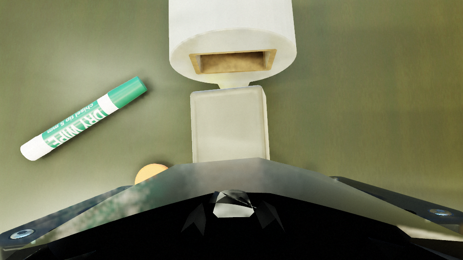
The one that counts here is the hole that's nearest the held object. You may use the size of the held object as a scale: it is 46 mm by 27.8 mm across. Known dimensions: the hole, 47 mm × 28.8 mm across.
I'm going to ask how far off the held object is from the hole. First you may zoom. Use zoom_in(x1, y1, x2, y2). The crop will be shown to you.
zoom_in(160, 30, 320, 190)
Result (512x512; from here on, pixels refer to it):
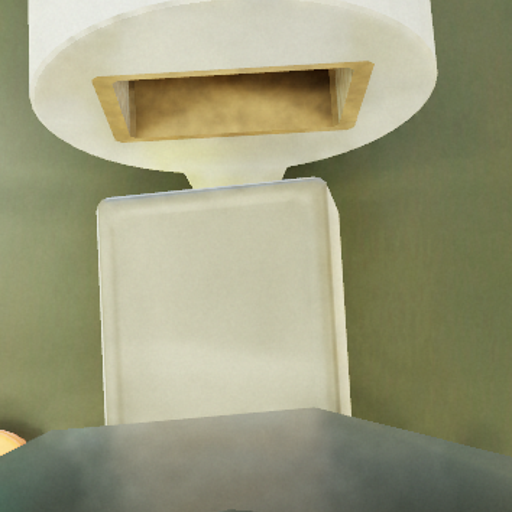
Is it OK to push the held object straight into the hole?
No. Tilt the held object's tail end 6° towards the camera, pivoting on its leading end. Roll it 11° clockwise, as seen from its tail end. Shift the held object 3.5 mm right and 2.6 mm towards the camera. Then slide it straight in.
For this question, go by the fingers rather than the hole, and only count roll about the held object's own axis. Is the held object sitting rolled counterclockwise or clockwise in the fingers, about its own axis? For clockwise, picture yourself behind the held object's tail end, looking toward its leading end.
counterclockwise
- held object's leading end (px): x=222, y=200
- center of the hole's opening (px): x=233, y=105
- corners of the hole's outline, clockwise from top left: x=110, y=81, x=354, y=67, x=338, y=126, x=131, y=138
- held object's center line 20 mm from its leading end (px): x=227, y=295
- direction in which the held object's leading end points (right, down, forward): [-0.05, -1.00, 0.07]
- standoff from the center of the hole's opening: 19.8 mm
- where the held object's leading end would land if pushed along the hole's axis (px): x=217, y=111
